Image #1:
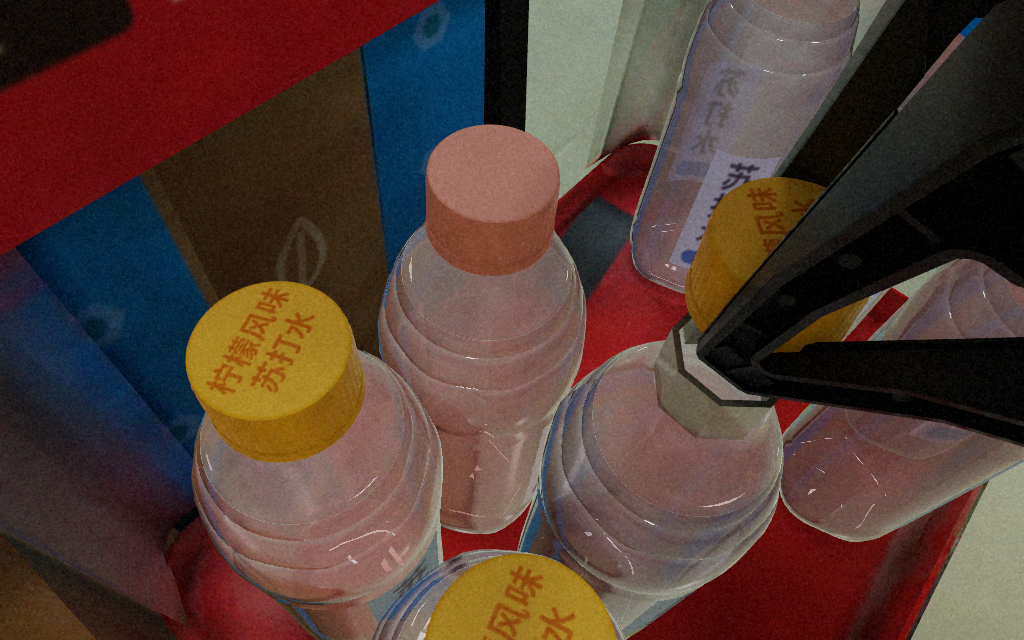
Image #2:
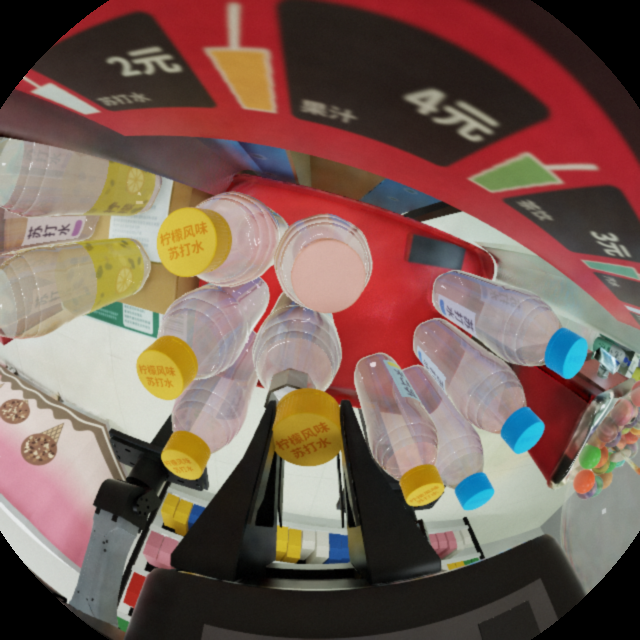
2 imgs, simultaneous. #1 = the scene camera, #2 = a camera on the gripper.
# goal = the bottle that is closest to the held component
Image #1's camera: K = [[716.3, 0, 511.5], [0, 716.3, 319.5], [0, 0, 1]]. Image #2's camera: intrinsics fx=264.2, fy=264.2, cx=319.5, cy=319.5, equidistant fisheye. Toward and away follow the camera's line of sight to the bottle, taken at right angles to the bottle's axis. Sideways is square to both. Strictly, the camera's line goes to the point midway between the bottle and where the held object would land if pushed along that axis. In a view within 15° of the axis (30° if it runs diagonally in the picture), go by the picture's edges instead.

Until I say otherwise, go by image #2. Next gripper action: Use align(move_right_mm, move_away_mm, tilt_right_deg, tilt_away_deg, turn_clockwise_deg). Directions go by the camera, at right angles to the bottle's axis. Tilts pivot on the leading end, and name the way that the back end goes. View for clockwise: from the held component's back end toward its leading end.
align(-9.1, -0.2, 1, 4, 0)
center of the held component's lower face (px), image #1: (765, 299)
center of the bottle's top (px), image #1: (734, 351)
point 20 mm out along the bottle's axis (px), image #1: (773, 294)
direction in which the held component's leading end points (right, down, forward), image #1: [0.00, 0.55, 0.84]
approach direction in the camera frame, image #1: [-0.07, 0.53, 0.85]
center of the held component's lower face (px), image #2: (308, 417)
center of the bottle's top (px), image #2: (289, 405)
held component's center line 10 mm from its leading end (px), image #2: (307, 429)
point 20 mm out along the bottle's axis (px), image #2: (286, 433)
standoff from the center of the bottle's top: 0.0074 m
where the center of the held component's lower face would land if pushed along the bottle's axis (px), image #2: (308, 407)
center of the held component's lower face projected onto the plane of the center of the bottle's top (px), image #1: (752, 319)
